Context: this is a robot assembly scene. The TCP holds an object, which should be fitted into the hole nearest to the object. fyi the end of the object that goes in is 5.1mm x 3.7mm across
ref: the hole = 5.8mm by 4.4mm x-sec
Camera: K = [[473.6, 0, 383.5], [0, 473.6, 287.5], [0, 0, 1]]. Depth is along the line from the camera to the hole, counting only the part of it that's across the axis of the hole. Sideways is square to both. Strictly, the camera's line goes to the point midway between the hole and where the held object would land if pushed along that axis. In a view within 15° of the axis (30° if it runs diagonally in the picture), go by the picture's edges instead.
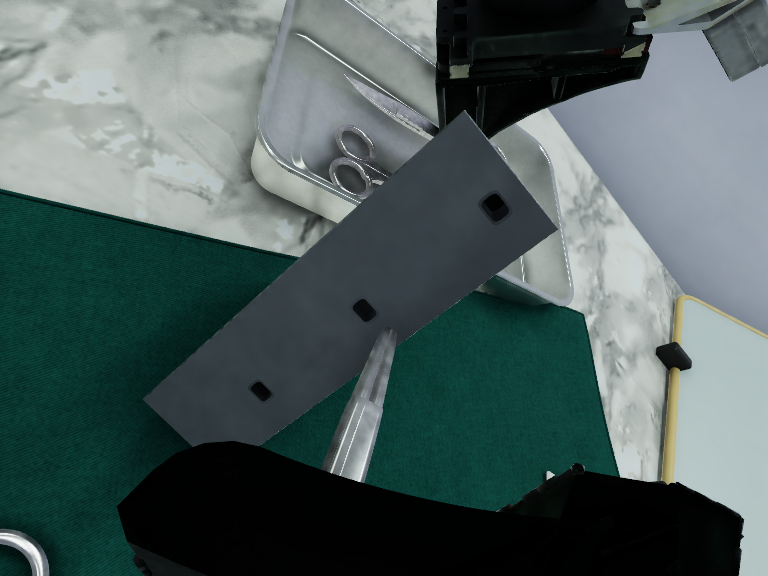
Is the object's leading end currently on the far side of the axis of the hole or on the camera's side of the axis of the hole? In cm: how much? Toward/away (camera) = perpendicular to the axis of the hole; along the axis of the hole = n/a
Camera's side, 0.6 cm

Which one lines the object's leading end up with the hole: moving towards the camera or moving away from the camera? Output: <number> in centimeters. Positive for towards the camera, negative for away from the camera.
-0.6

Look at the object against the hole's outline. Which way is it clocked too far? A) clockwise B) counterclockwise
B

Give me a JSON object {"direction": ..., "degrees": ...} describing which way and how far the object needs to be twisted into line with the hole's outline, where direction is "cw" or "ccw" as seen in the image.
{"direction": "cw", "degrees": 16}

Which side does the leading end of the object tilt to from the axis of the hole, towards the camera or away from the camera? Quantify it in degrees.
Towards, 22°

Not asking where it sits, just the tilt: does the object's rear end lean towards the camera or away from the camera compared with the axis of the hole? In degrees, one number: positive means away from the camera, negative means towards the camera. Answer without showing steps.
22
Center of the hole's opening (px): [364, 310]
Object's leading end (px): [390, 329]
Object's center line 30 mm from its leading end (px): [348, 455]
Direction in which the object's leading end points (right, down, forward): [0.25, -0.65, 0.71]
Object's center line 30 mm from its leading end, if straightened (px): [361, 410]
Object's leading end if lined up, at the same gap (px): [349, 338]
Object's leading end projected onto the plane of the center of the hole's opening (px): [400, 302]
